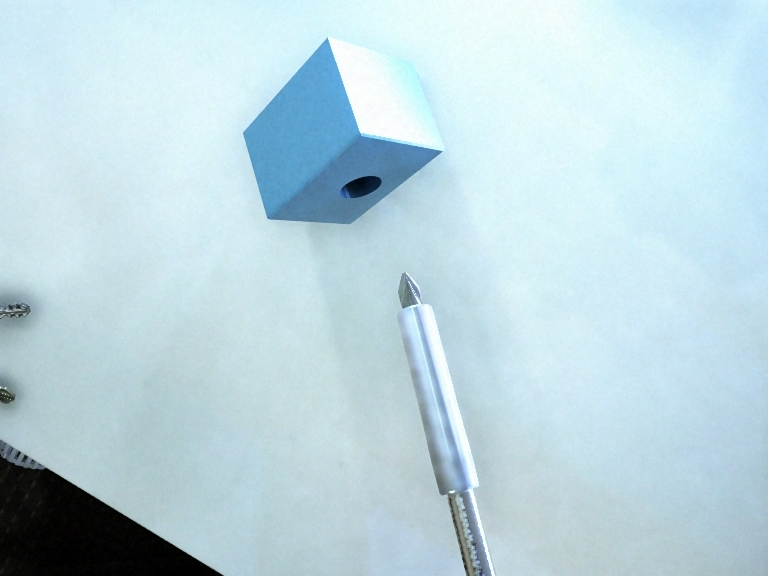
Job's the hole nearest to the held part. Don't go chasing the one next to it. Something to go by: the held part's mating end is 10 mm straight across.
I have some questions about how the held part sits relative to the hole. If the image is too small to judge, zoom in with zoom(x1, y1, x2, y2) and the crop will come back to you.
zoom(220, 140, 530, 450)
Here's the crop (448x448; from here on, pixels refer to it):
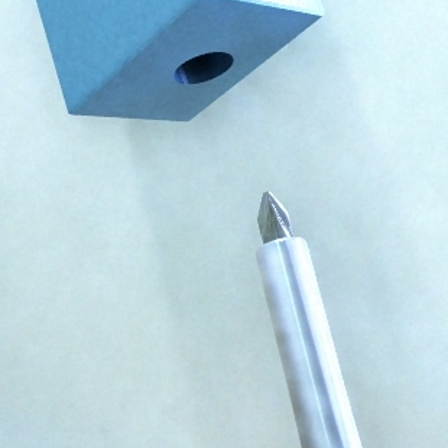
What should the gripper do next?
Tilt the held part's rear end 4 degrees to the right, pivoting on its leading end. Shift the held part 0.39 cm to the left and 0.28 cm toward the viewer. Then push it straight in.
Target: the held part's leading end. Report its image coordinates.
(266, 192)
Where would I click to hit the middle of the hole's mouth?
(203, 68)
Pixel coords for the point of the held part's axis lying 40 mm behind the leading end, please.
(318, 396)
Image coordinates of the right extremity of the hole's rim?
(233, 58)
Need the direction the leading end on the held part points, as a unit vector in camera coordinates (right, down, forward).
[-0.22, -0.92, 0.31]
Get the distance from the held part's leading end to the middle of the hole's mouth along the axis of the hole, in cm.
2.75 cm
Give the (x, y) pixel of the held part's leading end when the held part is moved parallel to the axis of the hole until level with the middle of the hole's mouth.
(224, 67)
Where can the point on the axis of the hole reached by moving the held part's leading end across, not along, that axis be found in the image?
(245, 194)
